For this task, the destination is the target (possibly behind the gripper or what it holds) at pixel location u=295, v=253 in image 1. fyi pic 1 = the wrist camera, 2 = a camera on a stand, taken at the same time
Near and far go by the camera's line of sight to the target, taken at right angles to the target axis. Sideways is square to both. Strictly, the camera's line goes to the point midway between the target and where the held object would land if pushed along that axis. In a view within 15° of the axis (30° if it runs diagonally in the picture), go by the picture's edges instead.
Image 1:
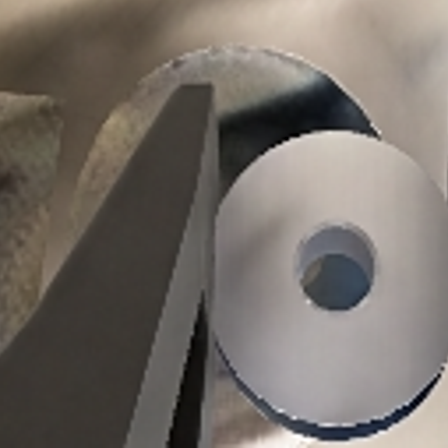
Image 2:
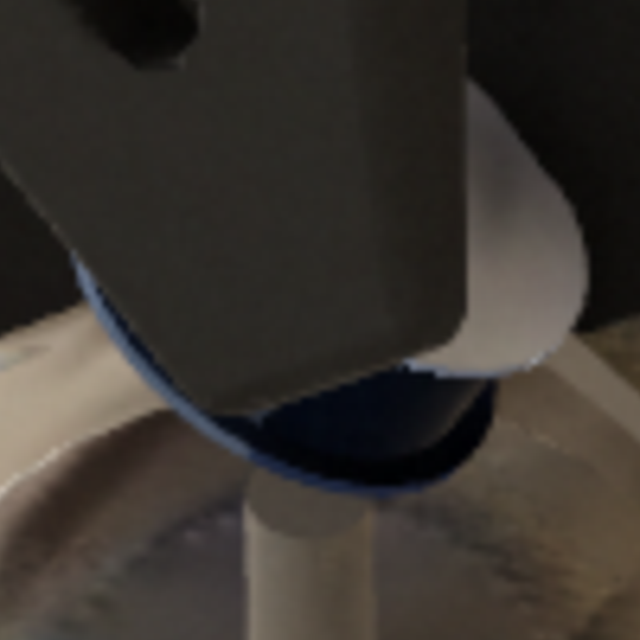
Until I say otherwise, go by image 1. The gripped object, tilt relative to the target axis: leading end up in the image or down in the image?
down
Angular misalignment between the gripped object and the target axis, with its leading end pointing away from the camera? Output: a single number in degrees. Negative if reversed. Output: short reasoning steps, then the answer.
Leading end at [334, 293]
10 mm back along its center line: [336, 263]
If it were straight, that would be at [391, 305]
The difference has a component of 51.6 px towards the camera
At about 11.41 px/mm, that's 51.6 / 11.41 = 4.5 mm
Its back end leans asin(4.5 / 10) = 27° that way, so its leading end points away from the camera
Answer: +27
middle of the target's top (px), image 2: [309, 493]
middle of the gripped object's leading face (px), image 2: [280, 311]
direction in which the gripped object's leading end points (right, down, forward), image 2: [-0.53, 0.62, 0.59]
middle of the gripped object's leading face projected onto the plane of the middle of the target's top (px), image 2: [283, 457]
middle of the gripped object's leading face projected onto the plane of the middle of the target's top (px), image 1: [289, 283]
